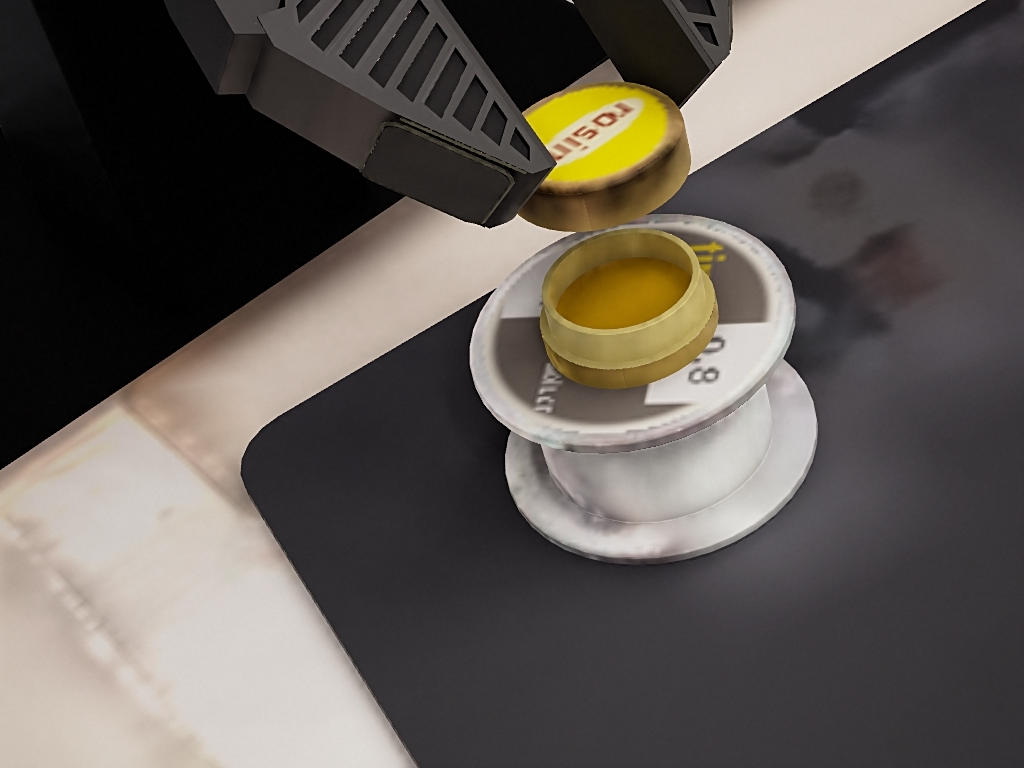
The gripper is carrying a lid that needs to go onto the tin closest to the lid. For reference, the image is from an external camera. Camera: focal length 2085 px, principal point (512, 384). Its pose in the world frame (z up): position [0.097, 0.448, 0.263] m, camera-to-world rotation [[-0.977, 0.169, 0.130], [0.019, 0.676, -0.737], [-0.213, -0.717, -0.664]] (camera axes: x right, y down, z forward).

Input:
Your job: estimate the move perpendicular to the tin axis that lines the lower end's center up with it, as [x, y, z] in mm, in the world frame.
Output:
[0.5, 0.5, 0.0]
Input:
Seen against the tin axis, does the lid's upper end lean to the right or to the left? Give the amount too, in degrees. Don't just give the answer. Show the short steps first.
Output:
Lower end at (598, 173)
10 mm back along its center line: (586, 122)
If it were straight, that would be at (586, 123)
The difference has a component of 0.0 px to the left
At about 6.4 px/mm, that's 0.0 / 6.4 = 0.0 mm
Its upper end leans asin(0.0 / 10) = 0° that way
Final answer: 0°
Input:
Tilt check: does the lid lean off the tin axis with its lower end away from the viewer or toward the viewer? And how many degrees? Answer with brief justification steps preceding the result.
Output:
Lower end at (598, 173)
10 mm back along its center line: (586, 122)
If it were straight, that would be at (586, 123)
The difference has a component of 1.2 px away from the viewer
At about 3.71 px/mm, that's 1.2 / 3.71 = 0.3 mm
Its upper end leans asin(0.3 / 10) = 2° that way, so its lower end points toward the viewer
Final answer: 2° toward
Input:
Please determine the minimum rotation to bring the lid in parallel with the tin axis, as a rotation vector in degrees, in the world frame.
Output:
[-2, 0, 0]
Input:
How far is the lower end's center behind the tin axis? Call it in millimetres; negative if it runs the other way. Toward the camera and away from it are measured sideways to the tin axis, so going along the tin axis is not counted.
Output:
+0.5
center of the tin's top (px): (620, 279)
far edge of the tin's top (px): (608, 230)
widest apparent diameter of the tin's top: 161 px
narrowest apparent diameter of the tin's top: 102 px
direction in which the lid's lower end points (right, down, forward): [0.22, 0.74, 0.64]
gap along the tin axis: 22.0 mm
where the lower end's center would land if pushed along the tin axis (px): (622, 276)
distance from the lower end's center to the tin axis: 0.7 mm
